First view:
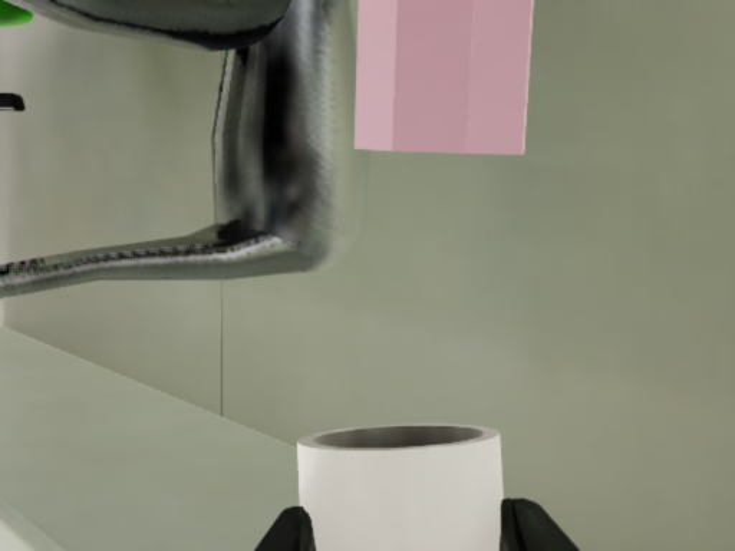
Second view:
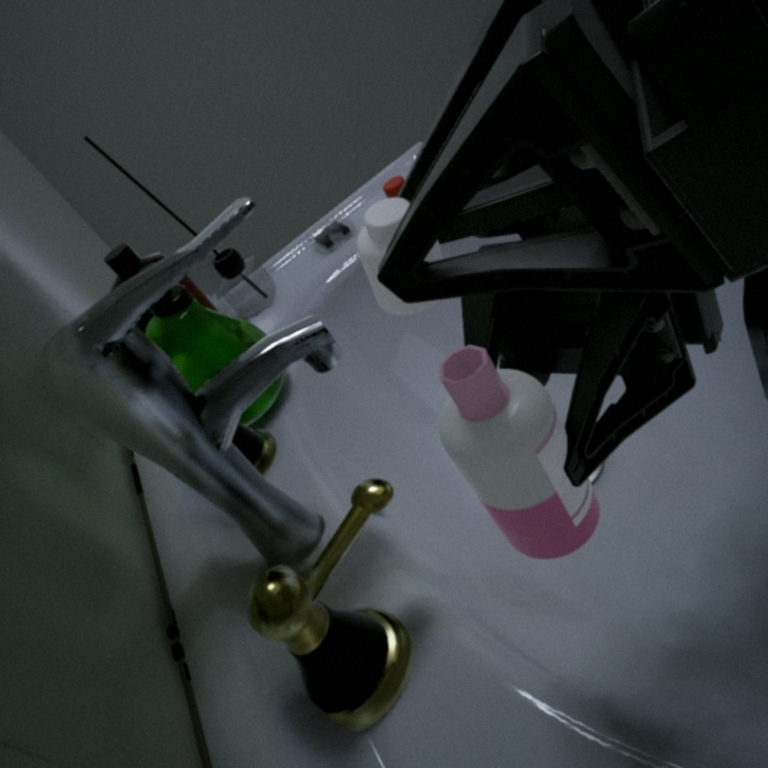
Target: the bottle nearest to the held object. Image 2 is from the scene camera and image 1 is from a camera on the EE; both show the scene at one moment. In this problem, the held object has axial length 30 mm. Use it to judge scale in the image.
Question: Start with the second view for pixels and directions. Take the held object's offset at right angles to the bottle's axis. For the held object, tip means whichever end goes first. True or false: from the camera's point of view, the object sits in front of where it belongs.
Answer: False
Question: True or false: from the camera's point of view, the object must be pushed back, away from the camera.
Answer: False
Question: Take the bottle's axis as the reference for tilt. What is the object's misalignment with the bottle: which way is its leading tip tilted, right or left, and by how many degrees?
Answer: Left, 9 degrees
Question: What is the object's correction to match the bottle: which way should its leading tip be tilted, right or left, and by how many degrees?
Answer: Right, 9 degrees
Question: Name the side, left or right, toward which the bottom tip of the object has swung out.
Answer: left
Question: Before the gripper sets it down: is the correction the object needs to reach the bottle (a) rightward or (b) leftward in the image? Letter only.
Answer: a
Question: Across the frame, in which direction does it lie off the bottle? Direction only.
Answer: left
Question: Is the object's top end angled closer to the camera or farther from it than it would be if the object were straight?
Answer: It's angled closer to the camera.
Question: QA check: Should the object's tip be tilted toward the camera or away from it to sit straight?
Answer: The tip should be tilted 10° toward the camera.
